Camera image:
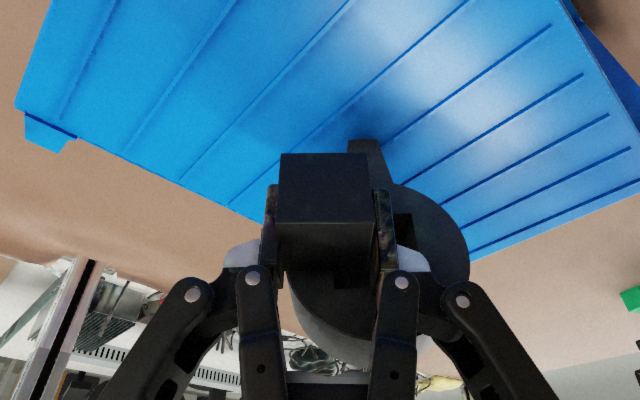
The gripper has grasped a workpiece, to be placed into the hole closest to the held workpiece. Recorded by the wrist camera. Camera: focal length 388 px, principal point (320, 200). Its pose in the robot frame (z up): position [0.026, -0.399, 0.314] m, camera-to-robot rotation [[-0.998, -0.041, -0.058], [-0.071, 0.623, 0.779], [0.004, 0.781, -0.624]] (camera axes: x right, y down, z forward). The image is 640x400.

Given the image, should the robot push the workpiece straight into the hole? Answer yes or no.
No. Shift the workpiece 22.7 mm right and 3.9 mm closer to the camera. Then guide it straight in.
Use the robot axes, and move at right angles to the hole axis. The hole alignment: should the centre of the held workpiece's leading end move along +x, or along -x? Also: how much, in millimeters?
-x, 22.2 mm
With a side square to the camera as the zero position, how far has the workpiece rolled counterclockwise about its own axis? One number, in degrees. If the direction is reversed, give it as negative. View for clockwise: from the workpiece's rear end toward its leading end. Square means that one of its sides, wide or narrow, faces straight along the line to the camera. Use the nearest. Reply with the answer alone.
1
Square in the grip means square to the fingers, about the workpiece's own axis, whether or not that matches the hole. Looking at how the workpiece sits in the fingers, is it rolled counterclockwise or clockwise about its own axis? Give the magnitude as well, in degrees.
counterclockwise, 1°
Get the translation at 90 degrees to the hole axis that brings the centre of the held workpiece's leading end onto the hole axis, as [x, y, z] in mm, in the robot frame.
[-22.2, -2.4, 5.8]
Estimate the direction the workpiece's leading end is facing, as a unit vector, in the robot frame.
[-0.08, 1.00, 0.00]
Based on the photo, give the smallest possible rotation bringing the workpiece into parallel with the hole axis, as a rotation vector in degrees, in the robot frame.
[0, 0, 2]
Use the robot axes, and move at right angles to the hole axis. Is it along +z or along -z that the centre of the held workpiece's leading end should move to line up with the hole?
+z
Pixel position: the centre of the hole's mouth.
(375, 248)
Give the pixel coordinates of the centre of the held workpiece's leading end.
(324, 236)
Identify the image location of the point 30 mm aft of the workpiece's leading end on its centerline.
(324, 193)
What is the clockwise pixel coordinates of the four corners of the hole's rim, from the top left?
(331, 215), (411, 213), (425, 286), (333, 289)
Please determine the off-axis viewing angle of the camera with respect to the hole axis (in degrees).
32°
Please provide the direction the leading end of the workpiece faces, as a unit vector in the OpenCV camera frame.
[0.01, 0.63, 0.78]
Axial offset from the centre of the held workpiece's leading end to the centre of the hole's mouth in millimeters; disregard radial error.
2.0 mm
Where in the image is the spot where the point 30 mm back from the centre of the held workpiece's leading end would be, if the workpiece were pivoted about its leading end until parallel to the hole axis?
(322, 193)
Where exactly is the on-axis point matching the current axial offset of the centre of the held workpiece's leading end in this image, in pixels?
(375, 246)
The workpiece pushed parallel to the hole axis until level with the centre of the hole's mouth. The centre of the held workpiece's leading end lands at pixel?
(324, 238)
